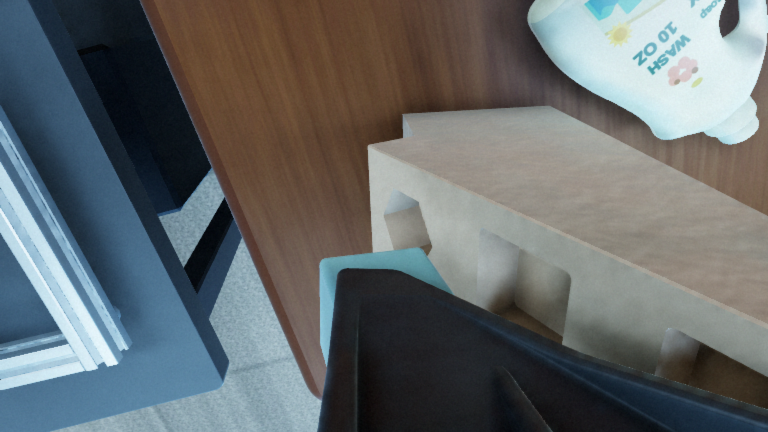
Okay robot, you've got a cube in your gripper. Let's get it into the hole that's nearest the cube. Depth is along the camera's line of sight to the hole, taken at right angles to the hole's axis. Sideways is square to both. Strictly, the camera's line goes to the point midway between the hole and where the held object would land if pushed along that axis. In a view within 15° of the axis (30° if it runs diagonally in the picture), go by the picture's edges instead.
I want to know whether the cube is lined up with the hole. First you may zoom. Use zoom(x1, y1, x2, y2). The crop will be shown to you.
zoom(280, 52, 660, 432)
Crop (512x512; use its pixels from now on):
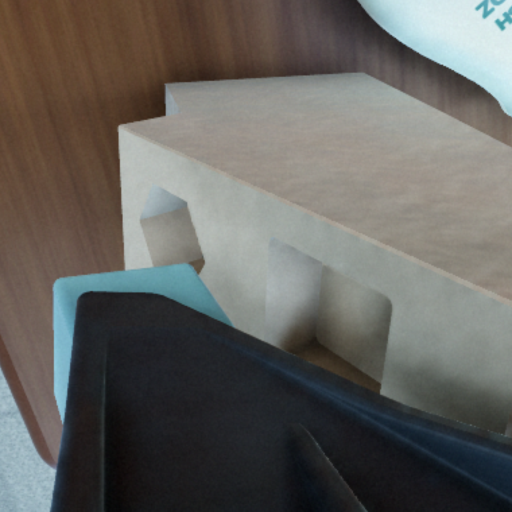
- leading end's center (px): x=210, y=360
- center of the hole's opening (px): x=318, y=336
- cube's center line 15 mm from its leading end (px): x=119, y=375
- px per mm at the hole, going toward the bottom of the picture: 6.2
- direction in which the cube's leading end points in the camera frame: [0.95, -0.09, 0.29]
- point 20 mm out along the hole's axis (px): x=223, y=378
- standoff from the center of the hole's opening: 19.4 mm
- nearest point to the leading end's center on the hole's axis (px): x=226, y=376
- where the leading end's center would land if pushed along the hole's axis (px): x=301, y=322
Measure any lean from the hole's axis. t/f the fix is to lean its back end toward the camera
true
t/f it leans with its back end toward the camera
false
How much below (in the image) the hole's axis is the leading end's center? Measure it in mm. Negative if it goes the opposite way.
-3.2
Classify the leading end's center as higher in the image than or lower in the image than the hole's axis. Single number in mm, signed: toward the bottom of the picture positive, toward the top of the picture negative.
-3.2
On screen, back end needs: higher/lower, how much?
Lower, 12°
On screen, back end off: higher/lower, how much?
Higher, 12°
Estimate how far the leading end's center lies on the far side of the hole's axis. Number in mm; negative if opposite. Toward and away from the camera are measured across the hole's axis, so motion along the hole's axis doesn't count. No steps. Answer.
2.6
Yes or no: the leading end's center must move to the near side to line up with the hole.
yes
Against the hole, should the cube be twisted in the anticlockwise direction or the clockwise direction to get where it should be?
anticlockwise
